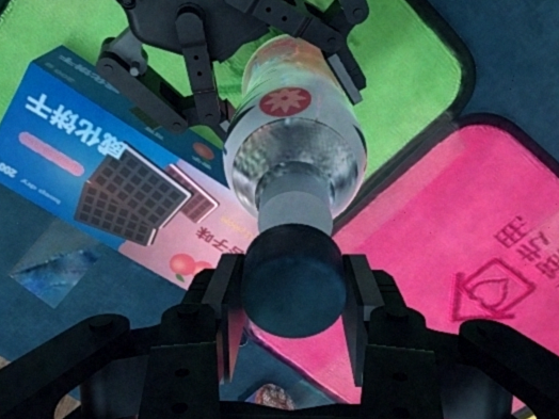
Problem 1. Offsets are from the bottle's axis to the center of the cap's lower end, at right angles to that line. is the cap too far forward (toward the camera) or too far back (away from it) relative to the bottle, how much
too far back, 1.6 mm

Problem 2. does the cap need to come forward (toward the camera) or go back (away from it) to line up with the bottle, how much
forward, 1.6 mm

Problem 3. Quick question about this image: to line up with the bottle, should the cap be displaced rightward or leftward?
It should be displaced rightward.
